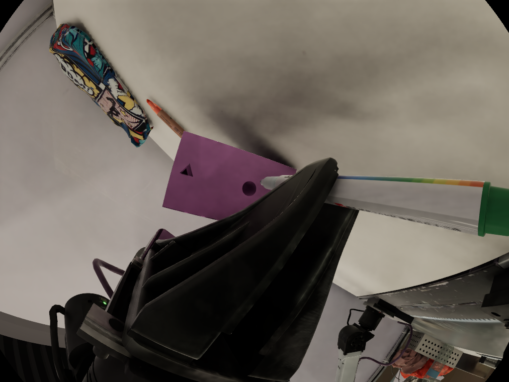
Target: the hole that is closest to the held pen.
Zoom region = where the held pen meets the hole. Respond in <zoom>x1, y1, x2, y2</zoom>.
<zoom>220, 120, 320, 220</zoom>
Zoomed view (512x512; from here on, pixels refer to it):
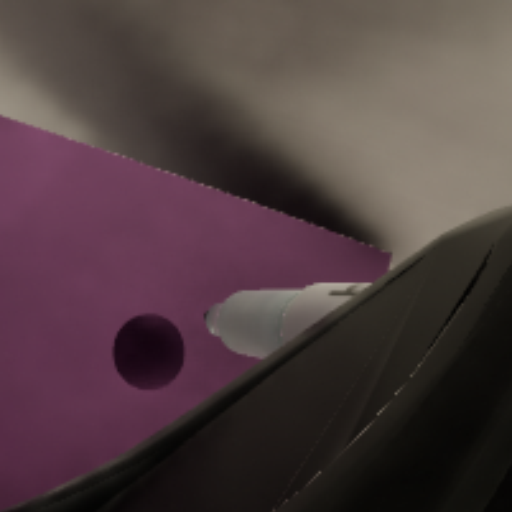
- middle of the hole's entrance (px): (149, 352)
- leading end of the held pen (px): (210, 318)
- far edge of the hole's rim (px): (184, 351)
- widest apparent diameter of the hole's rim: 77 px
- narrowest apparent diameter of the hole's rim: 71 px
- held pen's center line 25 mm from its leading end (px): (290, 326)
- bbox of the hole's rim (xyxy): [113, 313, 184, 390]
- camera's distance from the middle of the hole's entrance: 14.6 cm
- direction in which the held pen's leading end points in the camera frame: [-0.33, -0.08, 0.94]
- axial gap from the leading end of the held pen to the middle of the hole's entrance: 7.2 mm
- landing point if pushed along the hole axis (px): (189, 319)
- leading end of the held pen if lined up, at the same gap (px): (168, 352)

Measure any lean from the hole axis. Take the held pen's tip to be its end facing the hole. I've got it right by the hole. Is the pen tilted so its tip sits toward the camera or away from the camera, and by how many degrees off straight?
Tip away from the camera, 3.6°

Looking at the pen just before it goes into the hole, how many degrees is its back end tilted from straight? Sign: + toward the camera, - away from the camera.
+3.6°

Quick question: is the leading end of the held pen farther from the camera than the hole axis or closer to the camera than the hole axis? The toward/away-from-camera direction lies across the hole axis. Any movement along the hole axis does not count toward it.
farther

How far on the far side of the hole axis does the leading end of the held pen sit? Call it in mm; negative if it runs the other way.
6.1

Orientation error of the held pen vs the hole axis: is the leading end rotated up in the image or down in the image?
up

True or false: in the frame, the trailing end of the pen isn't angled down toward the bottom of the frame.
False
